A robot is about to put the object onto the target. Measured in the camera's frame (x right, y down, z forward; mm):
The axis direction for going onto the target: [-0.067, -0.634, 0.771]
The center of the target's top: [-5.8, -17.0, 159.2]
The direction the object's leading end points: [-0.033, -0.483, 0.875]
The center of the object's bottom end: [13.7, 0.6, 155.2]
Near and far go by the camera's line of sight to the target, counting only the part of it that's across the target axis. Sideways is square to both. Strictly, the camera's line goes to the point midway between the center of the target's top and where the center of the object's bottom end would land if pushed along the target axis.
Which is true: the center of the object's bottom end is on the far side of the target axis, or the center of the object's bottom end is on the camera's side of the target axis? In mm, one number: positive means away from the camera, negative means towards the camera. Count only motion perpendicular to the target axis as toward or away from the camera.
13.4
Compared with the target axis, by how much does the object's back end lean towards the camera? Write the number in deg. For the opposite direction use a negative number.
11
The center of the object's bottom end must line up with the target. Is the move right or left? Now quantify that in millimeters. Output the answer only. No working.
Left, 16.9 mm
